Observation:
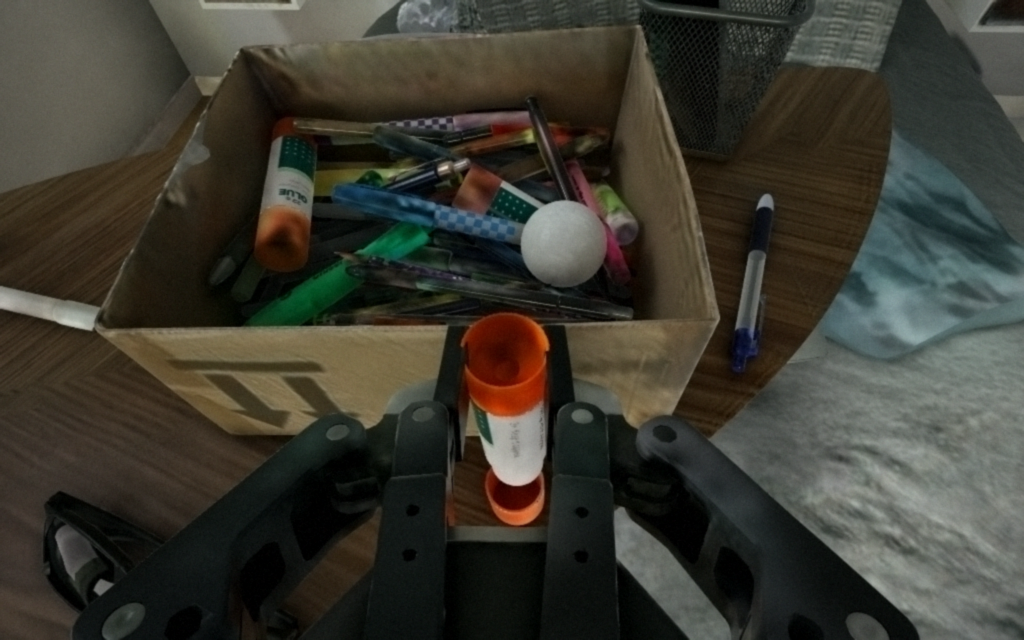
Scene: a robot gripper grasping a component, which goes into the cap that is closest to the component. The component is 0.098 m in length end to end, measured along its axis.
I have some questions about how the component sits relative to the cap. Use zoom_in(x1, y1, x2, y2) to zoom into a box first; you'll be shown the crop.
zoom_in(400, 350, 610, 560)
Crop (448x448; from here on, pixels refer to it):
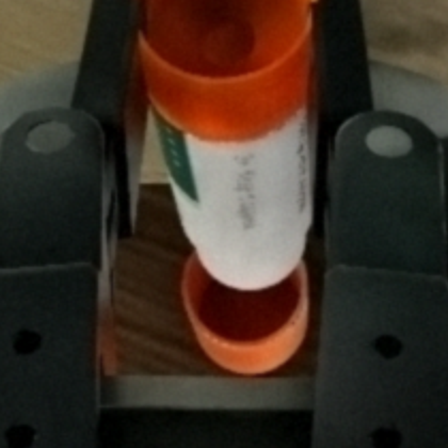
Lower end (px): [250, 233]
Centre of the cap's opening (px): [244, 282]
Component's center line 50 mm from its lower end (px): [239, 139]
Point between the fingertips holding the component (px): [227, 2]
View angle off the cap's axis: 17°
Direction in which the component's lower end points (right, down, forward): [0.05, 0.55, 0.83]
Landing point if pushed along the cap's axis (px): [251, 241]
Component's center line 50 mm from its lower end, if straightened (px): [234, 135]
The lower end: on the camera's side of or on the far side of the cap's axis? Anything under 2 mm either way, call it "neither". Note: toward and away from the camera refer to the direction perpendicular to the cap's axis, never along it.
Far side
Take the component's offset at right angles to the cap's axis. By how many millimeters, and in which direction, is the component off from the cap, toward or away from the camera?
8.4 mm away from the camera
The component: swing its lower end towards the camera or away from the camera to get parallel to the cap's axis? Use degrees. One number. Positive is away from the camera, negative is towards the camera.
-1
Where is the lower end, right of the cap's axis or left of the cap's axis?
Right
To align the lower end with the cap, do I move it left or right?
Left
